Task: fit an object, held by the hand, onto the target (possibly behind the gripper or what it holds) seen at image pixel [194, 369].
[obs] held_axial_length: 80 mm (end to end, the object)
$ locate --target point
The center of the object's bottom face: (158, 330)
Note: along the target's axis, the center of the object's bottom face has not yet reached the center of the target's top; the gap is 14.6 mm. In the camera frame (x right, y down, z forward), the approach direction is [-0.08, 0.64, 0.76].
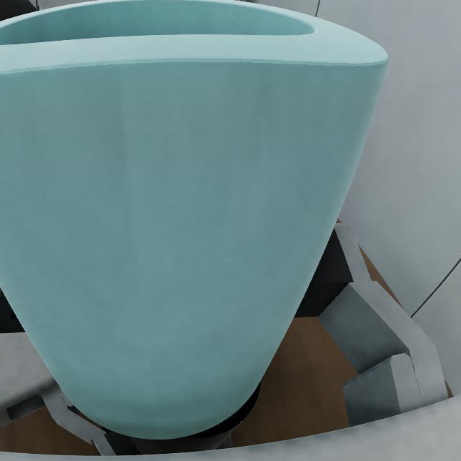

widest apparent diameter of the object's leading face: 219 px
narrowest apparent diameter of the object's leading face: 188 px
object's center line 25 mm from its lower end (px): (156, 272)
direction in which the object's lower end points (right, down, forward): [0.01, 0.65, 0.76]
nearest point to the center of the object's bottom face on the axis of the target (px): (202, 347)
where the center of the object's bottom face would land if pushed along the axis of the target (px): (155, 354)
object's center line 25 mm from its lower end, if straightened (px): (166, 272)

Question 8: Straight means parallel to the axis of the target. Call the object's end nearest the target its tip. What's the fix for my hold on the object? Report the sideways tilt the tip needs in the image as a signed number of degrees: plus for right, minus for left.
-5°

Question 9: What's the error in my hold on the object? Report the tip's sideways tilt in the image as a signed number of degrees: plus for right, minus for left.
5°

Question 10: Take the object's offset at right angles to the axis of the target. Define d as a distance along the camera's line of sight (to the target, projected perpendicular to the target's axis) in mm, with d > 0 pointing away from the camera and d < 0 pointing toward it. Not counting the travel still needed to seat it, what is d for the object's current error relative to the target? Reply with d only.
1.9

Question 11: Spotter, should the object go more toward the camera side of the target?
Yes
